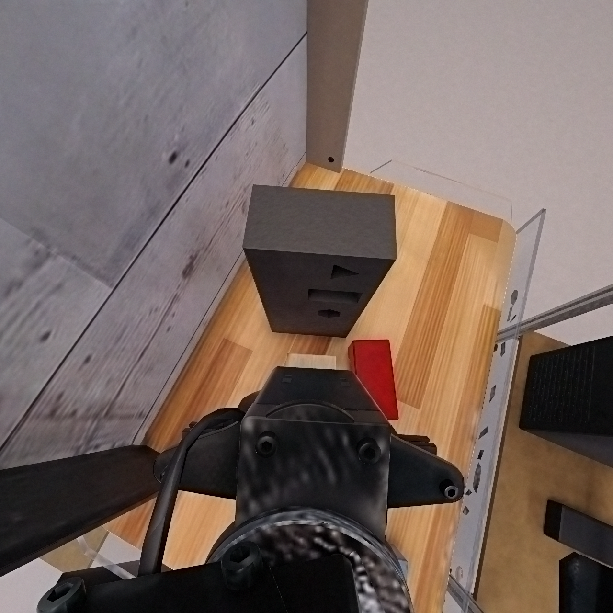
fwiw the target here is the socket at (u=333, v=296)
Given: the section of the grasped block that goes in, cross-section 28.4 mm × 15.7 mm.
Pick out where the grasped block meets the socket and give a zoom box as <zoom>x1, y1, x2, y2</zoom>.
<zoom>230, 230, 400, 400</zoom>
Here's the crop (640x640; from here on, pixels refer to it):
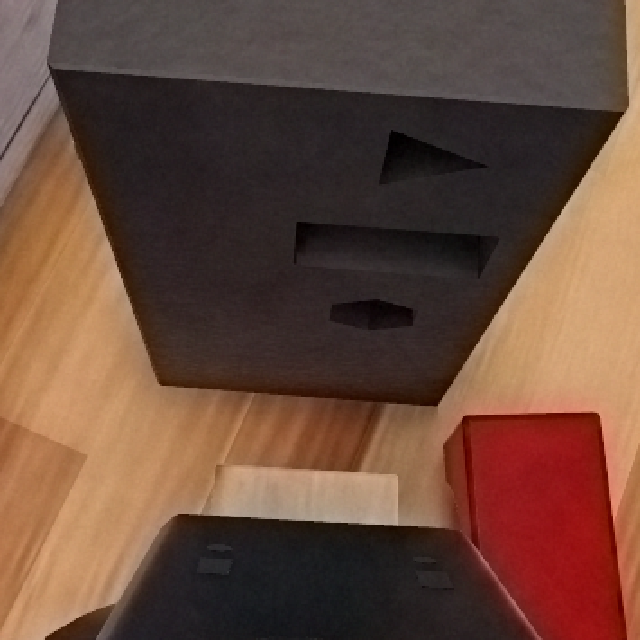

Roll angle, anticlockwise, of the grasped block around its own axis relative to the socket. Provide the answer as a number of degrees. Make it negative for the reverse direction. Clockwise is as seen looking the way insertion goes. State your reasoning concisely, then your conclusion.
Across its leading end, its midline runs from (216, 481) to (392, 493)
Matched to the socket, that would run from (216, 480) to (392, 493)
So it's rolled about 1° anticlockwise
So: +1

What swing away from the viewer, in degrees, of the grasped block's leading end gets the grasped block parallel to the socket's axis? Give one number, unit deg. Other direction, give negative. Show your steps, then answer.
If it were straight, the grasped block would be seen about 80° from end-on
It's seen about 64° from end-on
Its back end leans 80 - 64 = 16° toward the viewer, so its leading end points away from the viewer
So: -16

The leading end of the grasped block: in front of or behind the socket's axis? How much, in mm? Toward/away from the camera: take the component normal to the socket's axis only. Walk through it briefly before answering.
Leading end at (304, 487), socket at (391, 251)
Gap along the axis ≈ 35.9 mm
Pushed straight in, it lands at (318, 277)
Its miss has a component of 29.2 px away from the viewer
Scale that way ≈ 2.21 px/mm
Offset = 29.2 / 2.21 = 13.2 mm
So: 13.2 mm behind

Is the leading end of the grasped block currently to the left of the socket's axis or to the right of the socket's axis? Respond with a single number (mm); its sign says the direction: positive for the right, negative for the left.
-11.8

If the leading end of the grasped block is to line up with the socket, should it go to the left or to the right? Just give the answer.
Right
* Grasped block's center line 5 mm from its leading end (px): (303, 516)
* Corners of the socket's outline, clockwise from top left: (296, 221), (500, 237), (478, 279), (293, 265)
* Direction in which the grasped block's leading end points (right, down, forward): [0.06, -0.80, 0.60]
